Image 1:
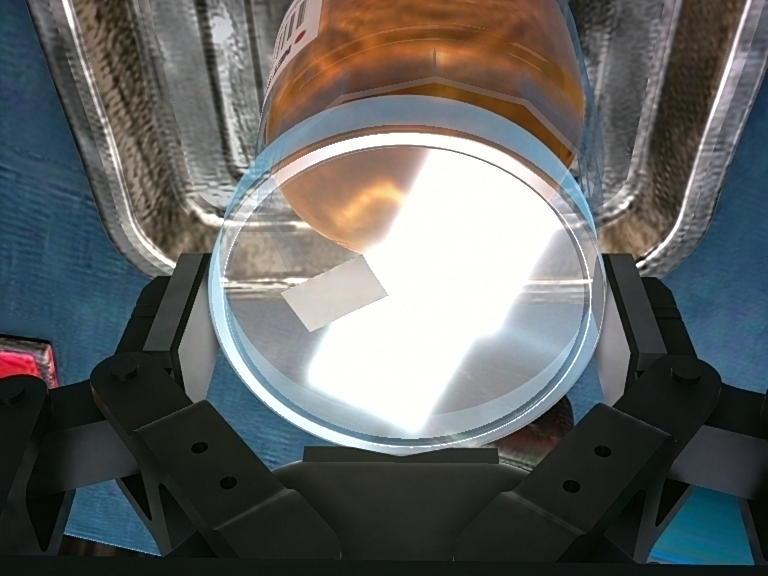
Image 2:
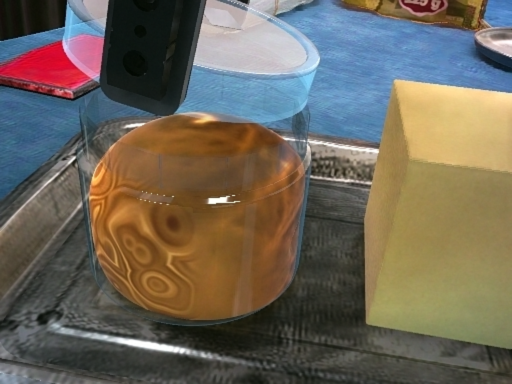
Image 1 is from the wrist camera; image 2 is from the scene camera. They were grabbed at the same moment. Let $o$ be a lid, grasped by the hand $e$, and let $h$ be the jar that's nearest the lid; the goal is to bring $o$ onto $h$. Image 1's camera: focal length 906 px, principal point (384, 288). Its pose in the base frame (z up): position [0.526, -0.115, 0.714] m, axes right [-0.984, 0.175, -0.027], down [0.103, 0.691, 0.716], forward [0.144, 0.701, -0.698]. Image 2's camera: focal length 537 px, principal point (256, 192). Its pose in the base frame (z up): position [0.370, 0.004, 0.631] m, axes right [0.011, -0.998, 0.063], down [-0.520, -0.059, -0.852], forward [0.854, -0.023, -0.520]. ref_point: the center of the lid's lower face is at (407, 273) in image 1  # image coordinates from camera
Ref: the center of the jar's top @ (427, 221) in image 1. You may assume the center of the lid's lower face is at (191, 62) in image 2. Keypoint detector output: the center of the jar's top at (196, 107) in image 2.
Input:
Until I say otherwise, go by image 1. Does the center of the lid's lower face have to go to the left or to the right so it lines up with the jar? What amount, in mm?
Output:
right, 5 mm
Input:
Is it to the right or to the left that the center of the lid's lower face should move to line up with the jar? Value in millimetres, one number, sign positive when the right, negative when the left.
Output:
5
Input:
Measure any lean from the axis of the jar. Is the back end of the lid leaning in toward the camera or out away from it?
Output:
toward
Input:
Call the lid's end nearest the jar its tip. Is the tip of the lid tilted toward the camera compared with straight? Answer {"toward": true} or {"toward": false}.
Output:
{"toward": false}
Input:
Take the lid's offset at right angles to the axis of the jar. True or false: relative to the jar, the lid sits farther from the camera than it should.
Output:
True
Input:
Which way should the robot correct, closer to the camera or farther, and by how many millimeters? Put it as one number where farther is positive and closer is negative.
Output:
-3 mm
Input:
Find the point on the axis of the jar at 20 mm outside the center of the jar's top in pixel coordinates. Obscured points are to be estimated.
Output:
(428, 283)
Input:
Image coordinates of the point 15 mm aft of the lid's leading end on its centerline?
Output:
(405, 312)
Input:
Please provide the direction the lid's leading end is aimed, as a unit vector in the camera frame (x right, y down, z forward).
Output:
[0.04, -0.55, 0.83]
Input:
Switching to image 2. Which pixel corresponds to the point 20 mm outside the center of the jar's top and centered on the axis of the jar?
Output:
(196, 50)
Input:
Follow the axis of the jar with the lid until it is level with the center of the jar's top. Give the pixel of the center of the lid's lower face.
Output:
(191, 101)
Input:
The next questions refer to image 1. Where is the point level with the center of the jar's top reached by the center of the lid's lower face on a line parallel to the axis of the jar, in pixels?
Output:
(407, 230)
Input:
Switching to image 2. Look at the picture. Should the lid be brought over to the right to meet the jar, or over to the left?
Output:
right
